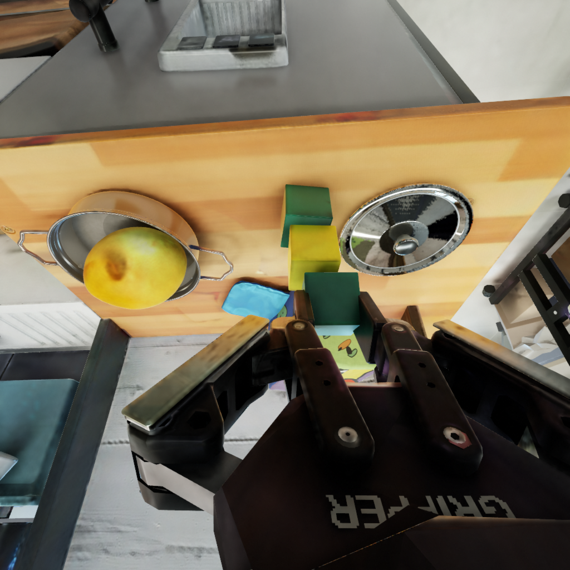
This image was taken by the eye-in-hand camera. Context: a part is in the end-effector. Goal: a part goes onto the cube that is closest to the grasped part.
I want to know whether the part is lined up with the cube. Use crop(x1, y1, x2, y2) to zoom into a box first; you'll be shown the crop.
crop(220, 220, 390, 390)
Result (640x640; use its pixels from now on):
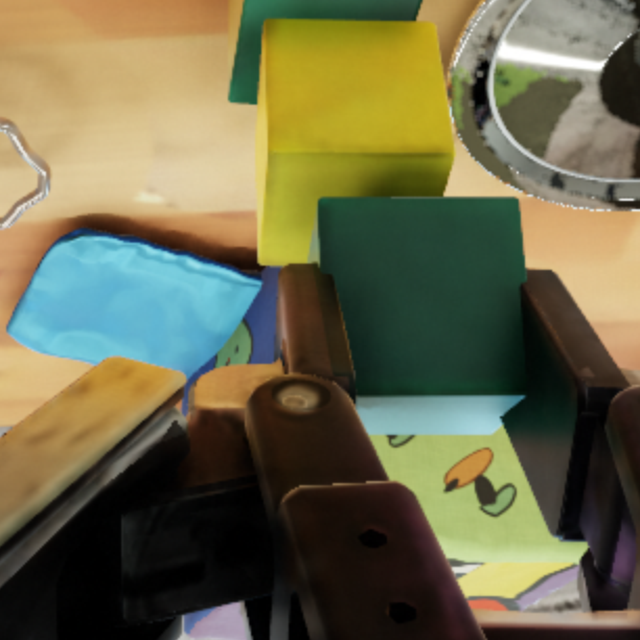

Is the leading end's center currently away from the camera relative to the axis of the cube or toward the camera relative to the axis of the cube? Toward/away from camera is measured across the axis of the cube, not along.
Toward

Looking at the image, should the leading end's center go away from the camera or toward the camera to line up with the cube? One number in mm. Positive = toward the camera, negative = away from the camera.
-3

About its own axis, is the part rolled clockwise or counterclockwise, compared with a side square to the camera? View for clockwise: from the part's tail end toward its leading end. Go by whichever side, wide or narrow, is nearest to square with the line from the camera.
Clockwise

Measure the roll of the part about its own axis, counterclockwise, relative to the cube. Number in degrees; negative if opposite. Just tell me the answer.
+3

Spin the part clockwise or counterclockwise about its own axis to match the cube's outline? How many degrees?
Clockwise, 3°

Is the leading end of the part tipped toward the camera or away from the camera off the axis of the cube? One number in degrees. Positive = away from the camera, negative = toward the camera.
-15

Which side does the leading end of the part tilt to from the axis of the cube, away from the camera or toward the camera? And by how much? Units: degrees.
Toward, 15°

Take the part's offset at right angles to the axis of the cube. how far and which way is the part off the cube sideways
8 mm right

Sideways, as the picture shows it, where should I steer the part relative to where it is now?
Further left

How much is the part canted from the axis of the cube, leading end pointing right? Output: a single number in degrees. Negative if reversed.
+3

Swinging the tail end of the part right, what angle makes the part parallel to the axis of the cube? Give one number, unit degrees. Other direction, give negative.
+3

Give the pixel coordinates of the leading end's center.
(405, 231)

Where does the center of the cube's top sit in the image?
(351, 215)

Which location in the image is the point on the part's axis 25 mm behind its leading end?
(413, 389)

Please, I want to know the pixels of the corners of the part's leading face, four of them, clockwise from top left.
(317, 195), (520, 195), (479, 261), (305, 262)

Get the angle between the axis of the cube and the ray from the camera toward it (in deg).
53°

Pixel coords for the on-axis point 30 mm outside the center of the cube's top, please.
(365, 379)

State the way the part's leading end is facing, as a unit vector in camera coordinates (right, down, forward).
[0.00, -0.94, 0.34]

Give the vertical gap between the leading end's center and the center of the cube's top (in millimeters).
6 mm

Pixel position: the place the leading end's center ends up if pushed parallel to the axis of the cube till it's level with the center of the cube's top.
(401, 198)
